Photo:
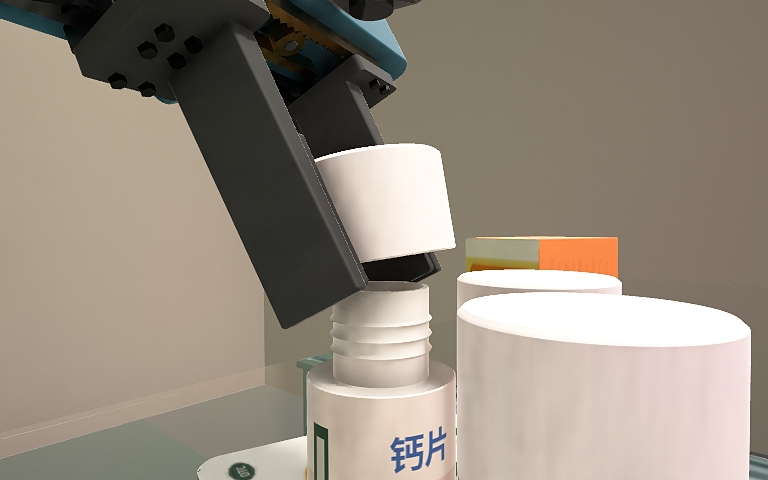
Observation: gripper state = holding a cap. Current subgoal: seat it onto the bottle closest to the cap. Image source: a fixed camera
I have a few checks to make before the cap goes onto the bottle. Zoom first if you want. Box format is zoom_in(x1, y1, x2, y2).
zoom_in(220, 120, 470, 370)
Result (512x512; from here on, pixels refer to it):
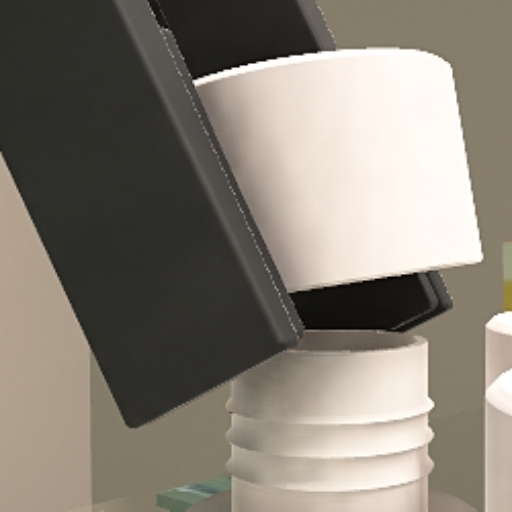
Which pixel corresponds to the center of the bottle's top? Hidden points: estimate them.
(329, 339)
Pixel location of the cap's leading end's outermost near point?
(330, 285)
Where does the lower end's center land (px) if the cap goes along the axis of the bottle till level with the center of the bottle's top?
(331, 339)
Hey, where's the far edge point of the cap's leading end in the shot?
(332, 285)
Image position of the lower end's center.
(331, 285)
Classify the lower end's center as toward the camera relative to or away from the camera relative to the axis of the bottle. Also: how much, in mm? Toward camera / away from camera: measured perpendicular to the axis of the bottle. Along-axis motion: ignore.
Can't tell exactly from this view: somewhere between 7.0 mm toward and 3.0 mm away. I'd look again from closer, or from another side.
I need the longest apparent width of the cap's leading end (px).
306 px
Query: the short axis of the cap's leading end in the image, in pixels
1 px
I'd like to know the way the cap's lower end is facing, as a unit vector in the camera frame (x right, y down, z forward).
[0.16, 0.99, -0.04]
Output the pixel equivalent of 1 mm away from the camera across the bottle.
0.9
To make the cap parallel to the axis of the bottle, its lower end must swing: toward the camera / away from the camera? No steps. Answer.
Away
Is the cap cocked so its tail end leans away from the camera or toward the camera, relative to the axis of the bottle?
Away
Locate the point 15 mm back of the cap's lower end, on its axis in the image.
(314, 174)
